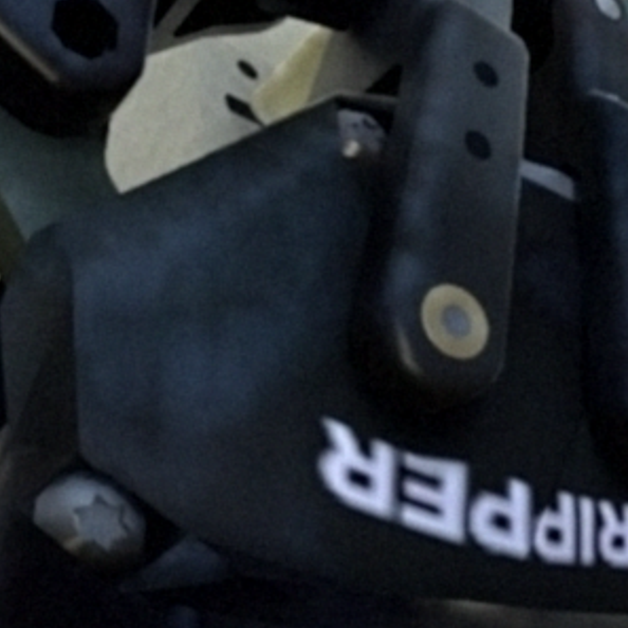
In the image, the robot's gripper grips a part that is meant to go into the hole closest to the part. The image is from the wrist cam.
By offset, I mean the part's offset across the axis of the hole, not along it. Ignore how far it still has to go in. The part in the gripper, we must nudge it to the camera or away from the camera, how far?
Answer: Away from the camera, 4 mm.

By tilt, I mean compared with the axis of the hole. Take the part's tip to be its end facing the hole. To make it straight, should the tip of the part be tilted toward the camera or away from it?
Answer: The tip should be tilted 5° toward the camera.

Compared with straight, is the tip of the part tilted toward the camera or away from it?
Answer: The tip is tilted 5° away from the camera.

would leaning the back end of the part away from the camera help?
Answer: yes

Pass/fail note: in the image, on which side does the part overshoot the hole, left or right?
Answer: Right

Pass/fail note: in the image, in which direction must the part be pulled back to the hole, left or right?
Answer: Left

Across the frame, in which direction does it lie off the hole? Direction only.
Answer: right

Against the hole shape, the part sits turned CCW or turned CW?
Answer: CW

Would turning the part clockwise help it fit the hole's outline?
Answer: No.

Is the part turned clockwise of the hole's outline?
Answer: Yes.
